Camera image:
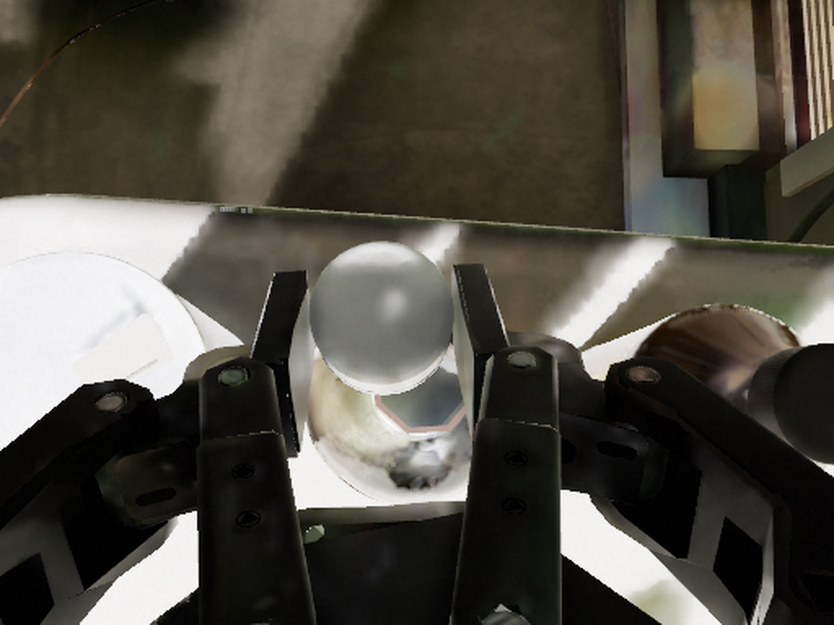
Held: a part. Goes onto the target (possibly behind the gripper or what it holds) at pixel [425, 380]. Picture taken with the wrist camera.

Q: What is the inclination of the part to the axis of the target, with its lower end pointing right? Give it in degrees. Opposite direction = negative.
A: 1

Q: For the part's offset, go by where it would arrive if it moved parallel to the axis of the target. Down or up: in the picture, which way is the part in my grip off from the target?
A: up

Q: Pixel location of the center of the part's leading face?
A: (383, 326)

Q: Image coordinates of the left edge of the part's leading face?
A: (314, 326)

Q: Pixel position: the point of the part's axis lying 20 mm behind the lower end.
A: (383, 311)

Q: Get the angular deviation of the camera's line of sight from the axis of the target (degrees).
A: 5°

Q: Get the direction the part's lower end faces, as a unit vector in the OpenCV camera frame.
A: [-0.04, 0.16, 0.99]

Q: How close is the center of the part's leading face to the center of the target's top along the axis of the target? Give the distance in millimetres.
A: Unclear when looking along the axis: probably 0 to 17 mm. A look from the side would settle it.

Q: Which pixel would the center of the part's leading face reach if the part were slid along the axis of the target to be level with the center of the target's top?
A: (383, 330)

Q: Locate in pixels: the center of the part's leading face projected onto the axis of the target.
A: (427, 378)

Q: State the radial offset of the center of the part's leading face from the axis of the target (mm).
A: 15.4 mm
